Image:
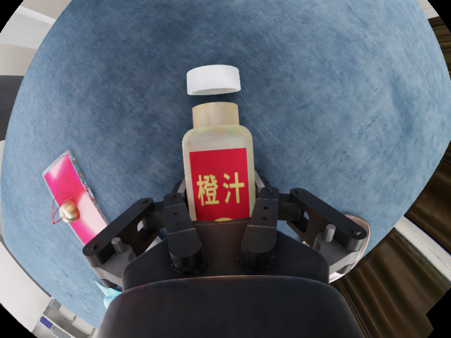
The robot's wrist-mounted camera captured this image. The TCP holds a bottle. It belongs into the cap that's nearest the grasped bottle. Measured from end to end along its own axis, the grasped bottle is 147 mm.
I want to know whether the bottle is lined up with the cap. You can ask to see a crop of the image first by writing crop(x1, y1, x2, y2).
crop(110, 70, 280, 240)
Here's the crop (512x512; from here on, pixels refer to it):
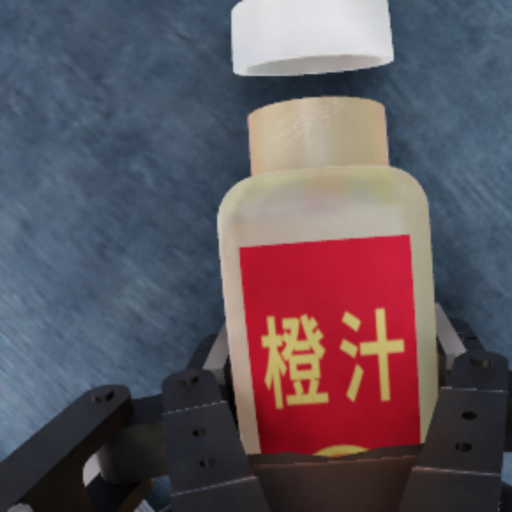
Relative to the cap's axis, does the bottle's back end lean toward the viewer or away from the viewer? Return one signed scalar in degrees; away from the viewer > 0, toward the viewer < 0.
-11
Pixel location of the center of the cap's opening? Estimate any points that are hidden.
(313, 65)
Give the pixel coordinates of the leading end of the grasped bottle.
(316, 113)
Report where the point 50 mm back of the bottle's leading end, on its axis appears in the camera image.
(330, 307)
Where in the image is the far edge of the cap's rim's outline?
(314, 72)
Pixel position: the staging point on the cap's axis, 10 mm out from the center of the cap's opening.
(316, 104)
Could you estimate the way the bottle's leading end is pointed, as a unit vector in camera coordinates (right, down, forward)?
[-0.07, -0.99, -0.12]
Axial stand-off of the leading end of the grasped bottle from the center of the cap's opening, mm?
12.1 mm
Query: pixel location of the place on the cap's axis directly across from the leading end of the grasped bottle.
(317, 113)
